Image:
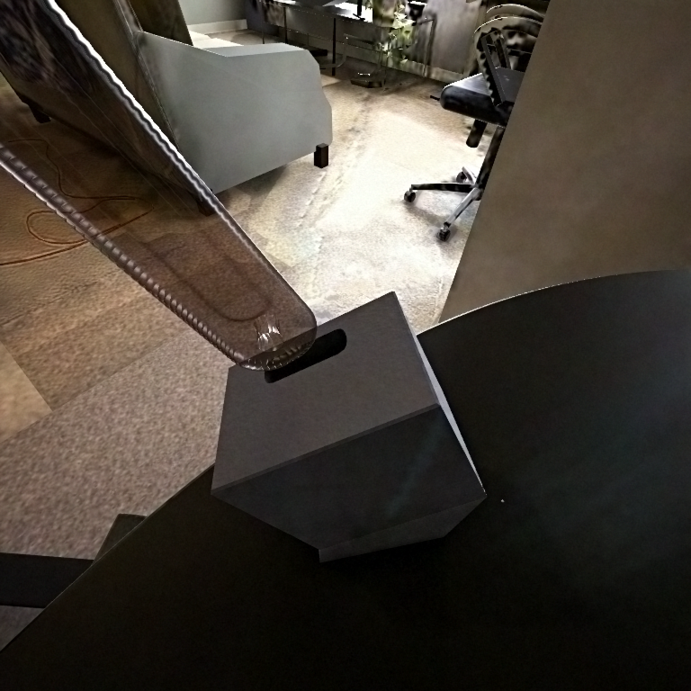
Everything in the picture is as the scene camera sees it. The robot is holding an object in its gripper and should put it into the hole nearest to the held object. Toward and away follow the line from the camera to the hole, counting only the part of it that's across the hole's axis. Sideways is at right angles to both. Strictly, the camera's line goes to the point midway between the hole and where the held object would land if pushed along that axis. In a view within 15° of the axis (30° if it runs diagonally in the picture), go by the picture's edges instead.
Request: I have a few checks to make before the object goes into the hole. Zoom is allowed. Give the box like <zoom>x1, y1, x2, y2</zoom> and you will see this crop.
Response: <zoom>60, 10, 460, 410</zoom>
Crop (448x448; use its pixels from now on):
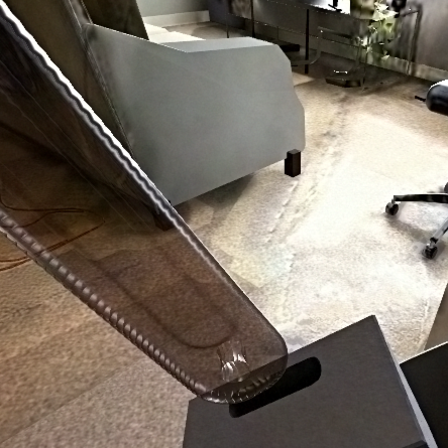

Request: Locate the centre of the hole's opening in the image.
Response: (273, 387)

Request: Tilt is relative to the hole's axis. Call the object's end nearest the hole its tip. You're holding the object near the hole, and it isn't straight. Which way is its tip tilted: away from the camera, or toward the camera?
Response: away

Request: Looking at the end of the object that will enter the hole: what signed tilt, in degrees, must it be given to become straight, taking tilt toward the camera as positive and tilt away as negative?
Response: 5°

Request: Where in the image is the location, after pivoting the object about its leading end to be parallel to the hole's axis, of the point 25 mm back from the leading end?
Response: (190, 308)

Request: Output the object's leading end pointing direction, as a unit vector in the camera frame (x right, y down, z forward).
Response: [0.42, 0.54, 0.73]

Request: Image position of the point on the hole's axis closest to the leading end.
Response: (266, 379)

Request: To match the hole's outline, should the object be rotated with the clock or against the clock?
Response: with

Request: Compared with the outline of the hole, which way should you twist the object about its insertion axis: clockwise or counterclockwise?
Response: Twist it clockwise.

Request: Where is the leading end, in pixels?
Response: (260, 386)

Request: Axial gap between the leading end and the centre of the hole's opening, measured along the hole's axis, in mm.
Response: 3 mm

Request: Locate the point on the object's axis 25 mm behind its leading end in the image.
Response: (189, 316)

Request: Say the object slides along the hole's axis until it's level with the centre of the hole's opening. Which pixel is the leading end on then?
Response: (267, 394)

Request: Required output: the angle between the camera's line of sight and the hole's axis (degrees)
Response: 52 deg

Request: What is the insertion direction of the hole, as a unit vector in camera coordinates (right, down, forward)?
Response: [0.43, 0.62, 0.66]

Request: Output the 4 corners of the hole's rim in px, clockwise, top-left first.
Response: (229, 394), (318, 353), (323, 379), (228, 421)

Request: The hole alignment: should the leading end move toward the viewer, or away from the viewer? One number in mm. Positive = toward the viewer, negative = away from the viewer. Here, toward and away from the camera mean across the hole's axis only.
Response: -1
